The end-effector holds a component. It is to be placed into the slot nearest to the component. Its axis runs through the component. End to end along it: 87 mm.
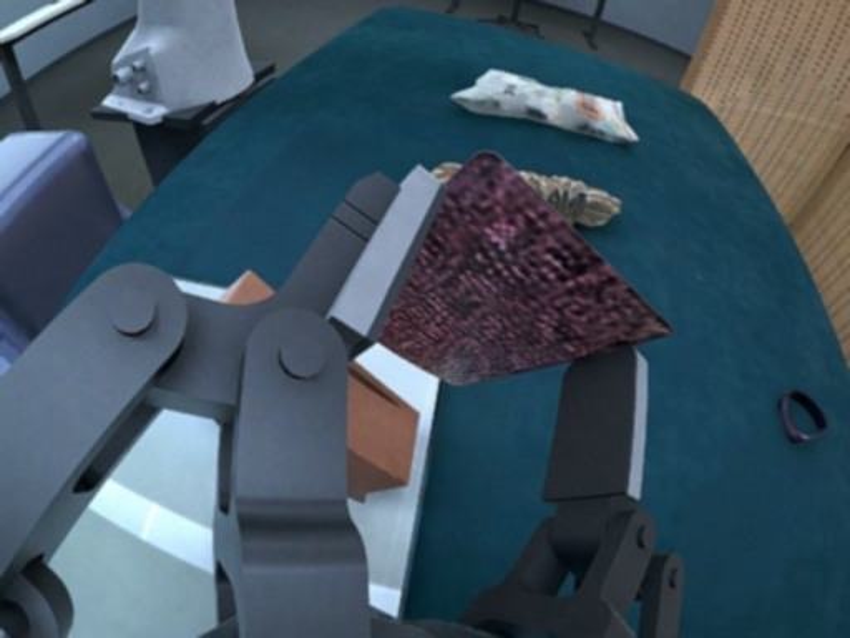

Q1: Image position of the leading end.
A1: [392, 349]
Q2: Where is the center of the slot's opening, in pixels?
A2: [349, 369]
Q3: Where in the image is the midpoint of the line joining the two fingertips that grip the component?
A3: [519, 299]
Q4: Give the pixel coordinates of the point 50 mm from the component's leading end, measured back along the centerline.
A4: [480, 309]
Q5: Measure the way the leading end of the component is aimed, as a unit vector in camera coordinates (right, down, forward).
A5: [-0.49, 0.25, 0.83]
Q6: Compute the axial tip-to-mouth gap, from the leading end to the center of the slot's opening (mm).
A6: 21 mm
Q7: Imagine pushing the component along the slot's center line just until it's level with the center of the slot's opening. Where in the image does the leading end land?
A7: [351, 368]
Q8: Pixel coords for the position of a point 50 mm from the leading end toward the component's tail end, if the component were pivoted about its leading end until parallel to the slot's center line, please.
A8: [520, 287]
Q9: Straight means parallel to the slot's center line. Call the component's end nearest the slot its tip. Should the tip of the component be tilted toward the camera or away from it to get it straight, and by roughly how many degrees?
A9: Toward the camera, 26°
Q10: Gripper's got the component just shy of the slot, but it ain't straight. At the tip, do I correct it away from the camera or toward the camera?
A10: Toward
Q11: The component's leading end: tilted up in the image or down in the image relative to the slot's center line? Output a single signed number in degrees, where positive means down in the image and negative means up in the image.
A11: -1
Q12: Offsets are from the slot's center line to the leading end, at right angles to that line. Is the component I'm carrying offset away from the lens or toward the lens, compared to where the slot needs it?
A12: It's offset away from the lens.
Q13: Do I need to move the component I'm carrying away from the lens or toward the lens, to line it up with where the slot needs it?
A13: I need to move it toward the lens.
